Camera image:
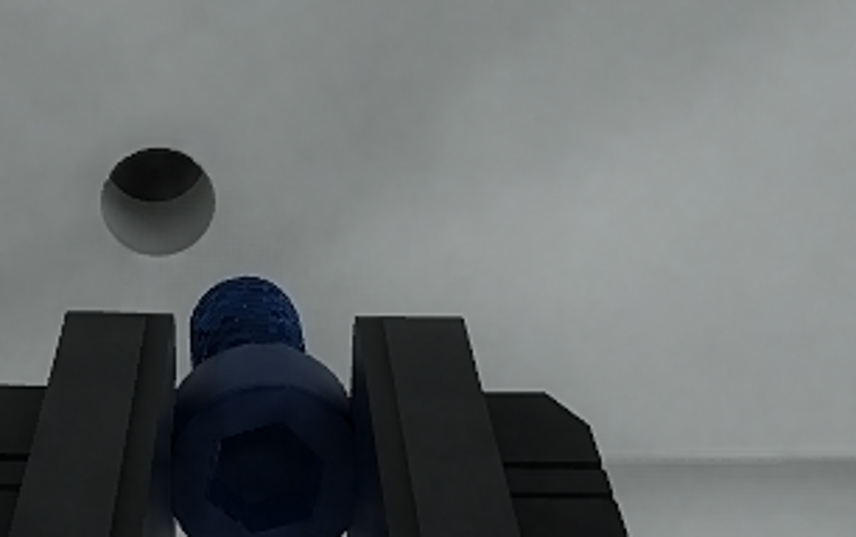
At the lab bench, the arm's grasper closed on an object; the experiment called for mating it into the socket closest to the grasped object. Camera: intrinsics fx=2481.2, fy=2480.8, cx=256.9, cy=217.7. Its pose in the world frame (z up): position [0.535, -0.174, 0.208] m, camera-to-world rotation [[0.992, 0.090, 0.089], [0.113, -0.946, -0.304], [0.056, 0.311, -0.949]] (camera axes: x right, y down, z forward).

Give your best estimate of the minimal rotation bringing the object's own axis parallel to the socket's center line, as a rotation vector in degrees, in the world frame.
[1, 0, 0]
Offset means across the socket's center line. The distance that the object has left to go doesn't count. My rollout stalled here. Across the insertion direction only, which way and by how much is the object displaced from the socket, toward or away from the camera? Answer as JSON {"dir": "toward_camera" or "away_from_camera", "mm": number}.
{"dir": "away_from_camera", "mm": 4.4}
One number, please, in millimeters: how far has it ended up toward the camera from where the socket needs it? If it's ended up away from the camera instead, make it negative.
-4.4 mm
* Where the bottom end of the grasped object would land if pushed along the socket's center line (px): (233, 247)
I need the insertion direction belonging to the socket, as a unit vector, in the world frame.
[0.00, 0.00, -1.00]
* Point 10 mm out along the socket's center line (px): (160, 243)
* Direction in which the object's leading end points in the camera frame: [-0.05, -0.30, 0.95]
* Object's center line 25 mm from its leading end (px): (263, 464)
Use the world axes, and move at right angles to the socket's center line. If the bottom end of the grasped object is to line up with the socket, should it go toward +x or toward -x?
-x
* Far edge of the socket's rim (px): (163, 255)
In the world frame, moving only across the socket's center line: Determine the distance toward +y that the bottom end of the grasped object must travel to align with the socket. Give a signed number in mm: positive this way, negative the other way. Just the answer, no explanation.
3.1
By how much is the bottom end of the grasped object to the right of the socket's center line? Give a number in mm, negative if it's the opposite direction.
5.6
